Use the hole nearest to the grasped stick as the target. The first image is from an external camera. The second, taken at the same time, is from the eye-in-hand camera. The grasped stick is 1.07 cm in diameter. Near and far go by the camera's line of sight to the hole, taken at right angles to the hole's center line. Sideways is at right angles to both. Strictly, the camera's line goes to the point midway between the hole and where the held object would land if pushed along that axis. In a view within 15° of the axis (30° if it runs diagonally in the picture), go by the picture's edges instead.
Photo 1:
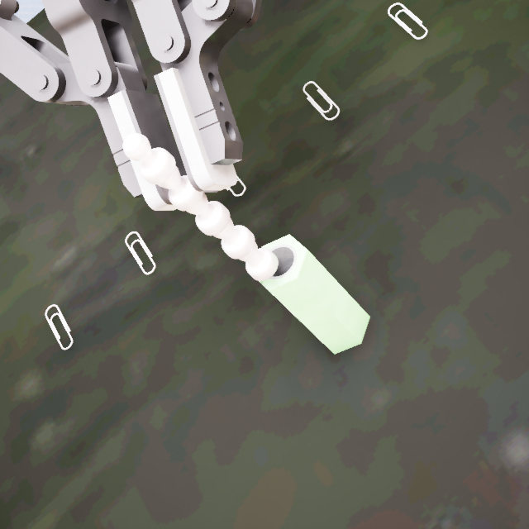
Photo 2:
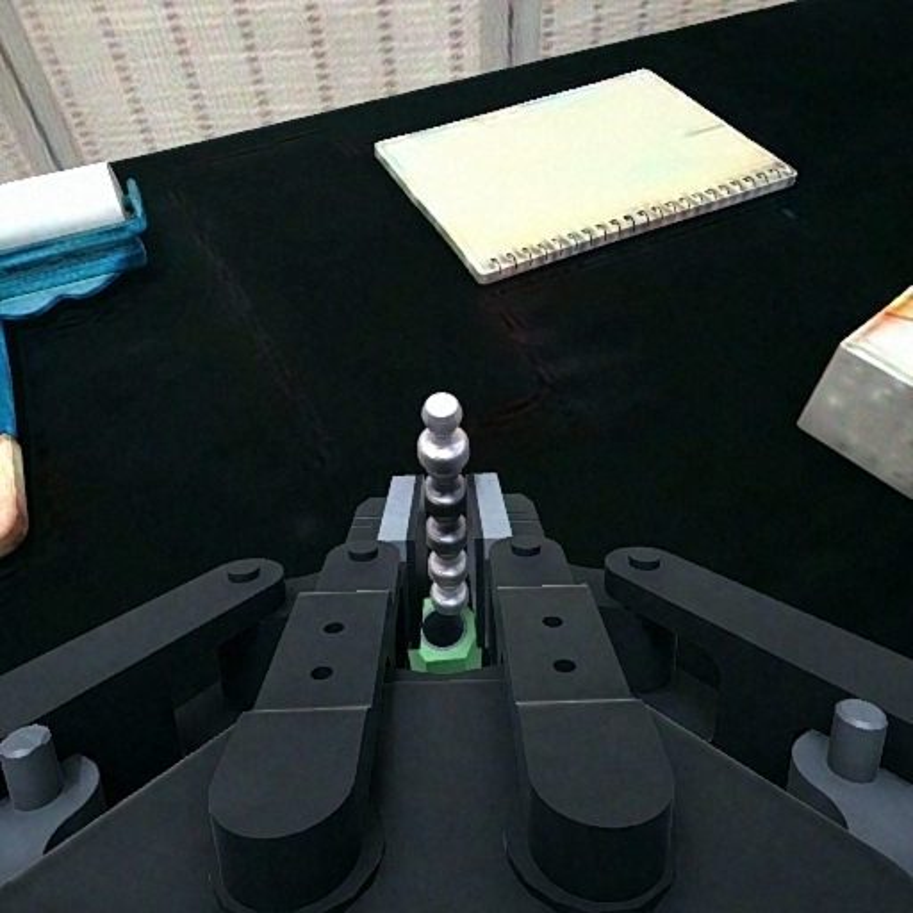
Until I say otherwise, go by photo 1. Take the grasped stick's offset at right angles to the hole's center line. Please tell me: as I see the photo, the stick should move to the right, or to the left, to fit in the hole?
To the right

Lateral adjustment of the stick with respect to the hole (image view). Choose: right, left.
Right

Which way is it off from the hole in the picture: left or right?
Left

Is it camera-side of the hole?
Yes.

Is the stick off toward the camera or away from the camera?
toward the camera
